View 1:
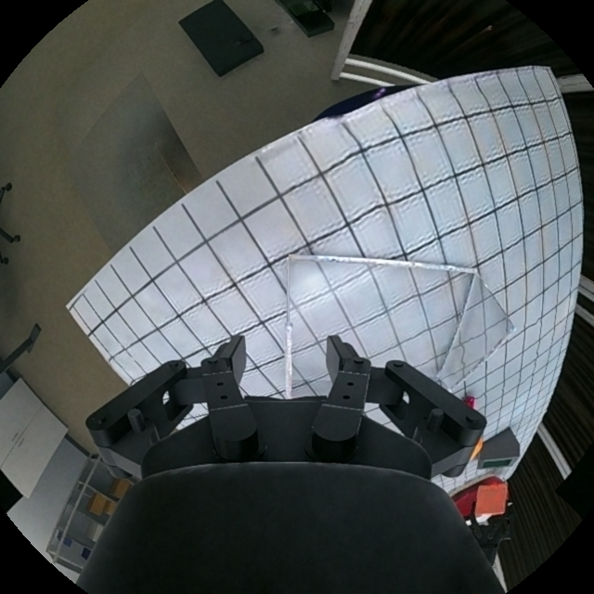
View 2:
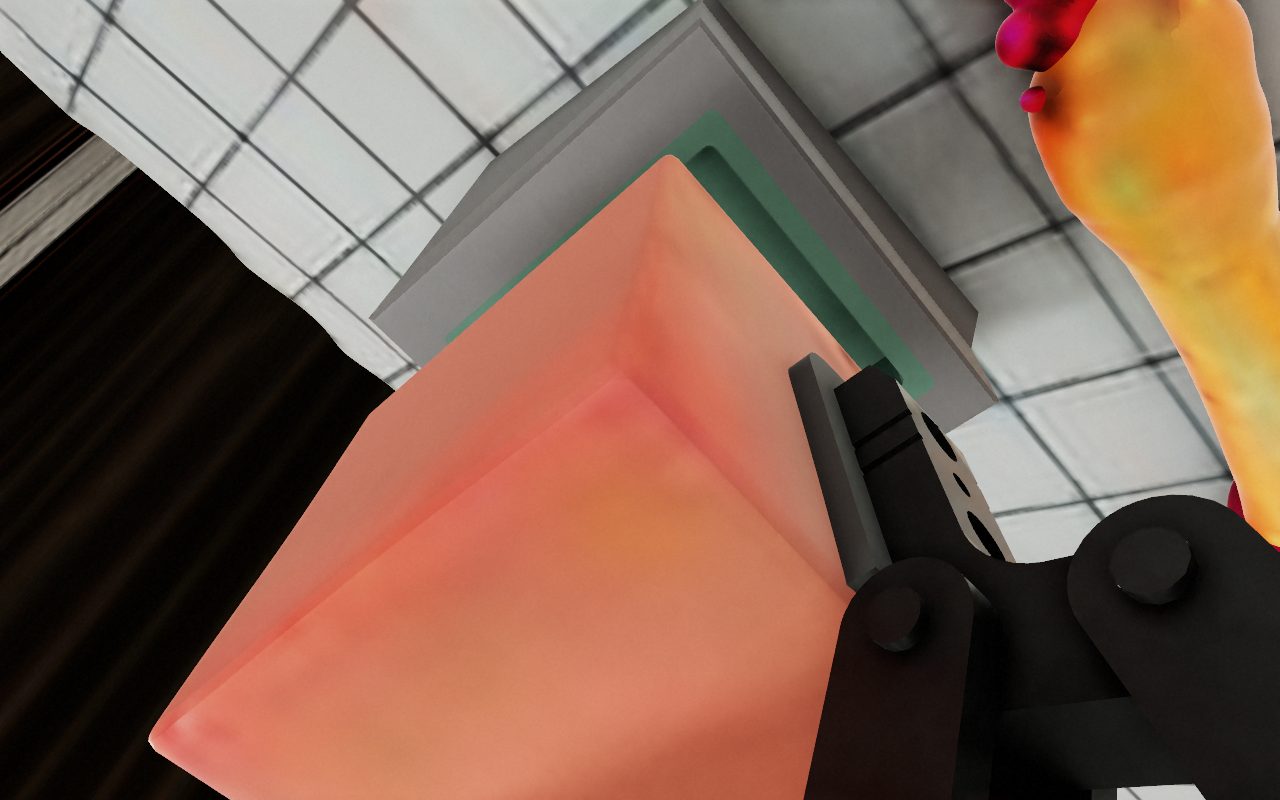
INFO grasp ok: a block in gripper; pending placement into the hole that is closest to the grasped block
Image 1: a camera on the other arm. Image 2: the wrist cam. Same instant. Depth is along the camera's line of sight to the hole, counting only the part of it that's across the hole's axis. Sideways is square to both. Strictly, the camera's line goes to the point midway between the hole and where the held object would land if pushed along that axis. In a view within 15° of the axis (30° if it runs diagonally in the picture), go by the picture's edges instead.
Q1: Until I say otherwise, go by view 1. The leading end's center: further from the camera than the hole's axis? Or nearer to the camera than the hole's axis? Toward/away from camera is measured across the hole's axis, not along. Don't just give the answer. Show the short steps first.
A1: View 1: leading end at (492, 486), hole at (497, 463)
View 2: leading end at (651, 439), hole at (688, 362)
Let g be the gap along the axis, d the offset away from view 1's camera, and s the offset to the right in view 1
s ≈ -6.3 mm
In view 1 it looks 56.0 mm out along the axis: 0.98 g + 0.21 d = 56.0
In view 2 it looks -5.2 mm across the axis (right is positive): -0.76 d - 0.65 s = -5.2
Solving: g = 54.5 mm, d = 12.2 mm
Answer: further

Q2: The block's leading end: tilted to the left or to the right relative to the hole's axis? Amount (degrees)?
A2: 0 deg

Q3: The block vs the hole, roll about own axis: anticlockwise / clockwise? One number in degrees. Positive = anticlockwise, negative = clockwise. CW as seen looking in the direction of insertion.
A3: 1

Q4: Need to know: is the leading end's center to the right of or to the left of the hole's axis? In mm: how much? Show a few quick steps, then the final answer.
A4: Leading end at (492, 486), hole at (497, 463)
Gap along the axis ≈ 54.6 mm
Pushed straight in, it lands at (494, 465)
Its miss has a component of 2.4 px to the left
Scale that way ≈ 0.39 px/mm
Offset = 2.4 / 0.39 = 6.2 mm
Answer: 6.2 mm left
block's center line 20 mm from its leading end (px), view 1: (491, 494)
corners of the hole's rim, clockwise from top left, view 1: (484, 461), (512, 458), (508, 465), (482, 467)
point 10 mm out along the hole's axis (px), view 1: (496, 467)
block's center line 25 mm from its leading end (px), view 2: (640, 531)
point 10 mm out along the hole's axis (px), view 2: (686, 383)
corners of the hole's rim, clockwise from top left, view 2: (471, 342), (710, 141), (908, 383), (670, 536)
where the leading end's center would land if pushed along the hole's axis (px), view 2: (667, 309)

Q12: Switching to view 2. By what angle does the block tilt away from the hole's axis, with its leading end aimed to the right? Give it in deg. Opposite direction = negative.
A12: 0

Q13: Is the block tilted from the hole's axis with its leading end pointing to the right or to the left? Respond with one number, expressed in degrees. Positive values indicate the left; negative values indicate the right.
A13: 0
